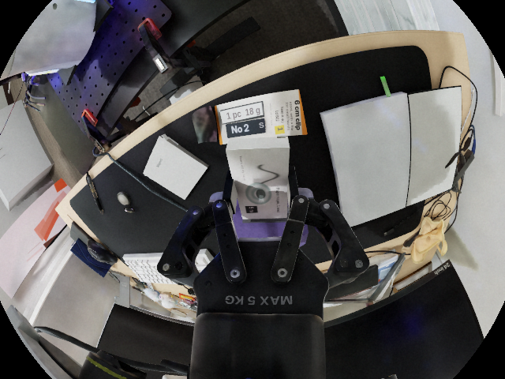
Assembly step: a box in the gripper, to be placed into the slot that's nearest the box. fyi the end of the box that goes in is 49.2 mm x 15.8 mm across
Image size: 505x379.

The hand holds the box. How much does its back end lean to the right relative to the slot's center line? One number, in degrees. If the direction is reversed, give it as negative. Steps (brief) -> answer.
Leading end at (264, 213)
50 mm back along its center line: (261, 181)
If it were straight, that would be at (261, 182)
The difference has a component of 0.8 px to the right
At about 1.08 px/mm, that's 0.8 / 1.08 = 0.7 mm
Its back end leans asin(0.7 / 50) = 1° that way, so its leading end points to the left
Answer: 1
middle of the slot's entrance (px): (269, 214)
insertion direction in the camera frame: [0.11, 0.66, 0.74]
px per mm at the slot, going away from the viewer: 0.7
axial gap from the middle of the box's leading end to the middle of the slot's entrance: 7.1 mm
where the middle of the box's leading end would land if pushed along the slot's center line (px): (265, 216)
